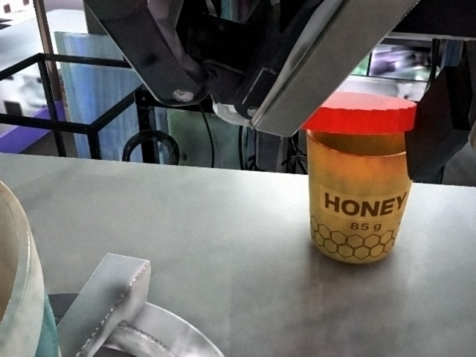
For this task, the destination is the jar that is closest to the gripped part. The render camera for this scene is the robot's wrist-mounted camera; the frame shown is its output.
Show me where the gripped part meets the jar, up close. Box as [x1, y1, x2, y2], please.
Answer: [170, 40, 460, 330]
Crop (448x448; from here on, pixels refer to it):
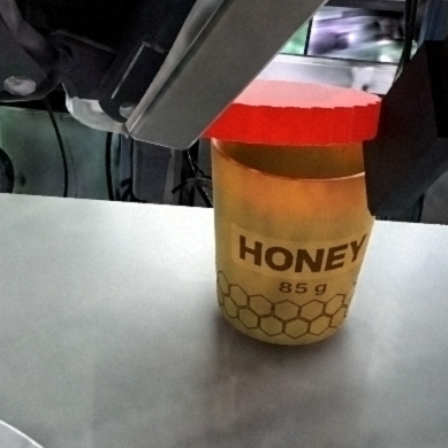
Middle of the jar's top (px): [300, 138]
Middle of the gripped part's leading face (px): [263, 124]
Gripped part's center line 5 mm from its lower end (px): [265, 102]
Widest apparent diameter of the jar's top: 185 px
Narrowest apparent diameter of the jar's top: 76 px
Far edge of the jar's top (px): [302, 103]
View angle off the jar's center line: 65°
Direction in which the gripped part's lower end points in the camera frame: [-0.03, 0.96, 0.28]
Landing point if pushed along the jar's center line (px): [259, 166]
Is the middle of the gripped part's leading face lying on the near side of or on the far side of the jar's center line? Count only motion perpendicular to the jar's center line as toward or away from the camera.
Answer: Near side
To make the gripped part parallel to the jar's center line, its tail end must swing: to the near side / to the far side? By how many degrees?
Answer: Near side, 15°
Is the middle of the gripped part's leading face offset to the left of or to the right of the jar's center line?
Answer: Left
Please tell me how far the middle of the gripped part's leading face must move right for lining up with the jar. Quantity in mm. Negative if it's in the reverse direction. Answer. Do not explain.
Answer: 9
